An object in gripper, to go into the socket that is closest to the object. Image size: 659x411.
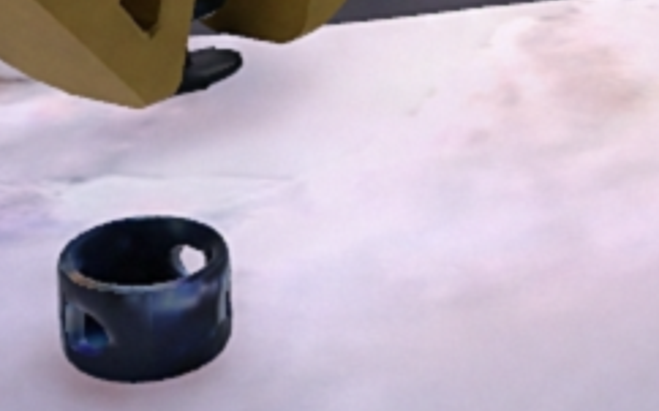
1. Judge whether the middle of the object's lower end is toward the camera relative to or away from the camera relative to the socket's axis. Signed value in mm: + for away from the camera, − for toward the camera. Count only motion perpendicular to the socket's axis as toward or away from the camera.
-8.3
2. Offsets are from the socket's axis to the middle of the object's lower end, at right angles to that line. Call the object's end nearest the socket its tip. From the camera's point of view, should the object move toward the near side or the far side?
Toward the far side.
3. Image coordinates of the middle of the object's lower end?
(171, 81)
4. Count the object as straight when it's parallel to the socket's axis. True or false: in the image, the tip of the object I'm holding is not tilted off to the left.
True
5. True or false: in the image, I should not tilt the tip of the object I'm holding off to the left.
False
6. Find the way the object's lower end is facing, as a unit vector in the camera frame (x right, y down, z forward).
[0.16, 0.96, 0.22]
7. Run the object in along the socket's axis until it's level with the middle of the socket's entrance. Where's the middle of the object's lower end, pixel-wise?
(179, 290)
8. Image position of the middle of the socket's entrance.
(143, 251)
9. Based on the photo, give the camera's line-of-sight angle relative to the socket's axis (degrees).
62°
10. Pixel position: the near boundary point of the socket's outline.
(144, 285)
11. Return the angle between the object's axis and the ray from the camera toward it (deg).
77°
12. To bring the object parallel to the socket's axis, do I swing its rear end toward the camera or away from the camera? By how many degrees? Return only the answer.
Toward, 11°
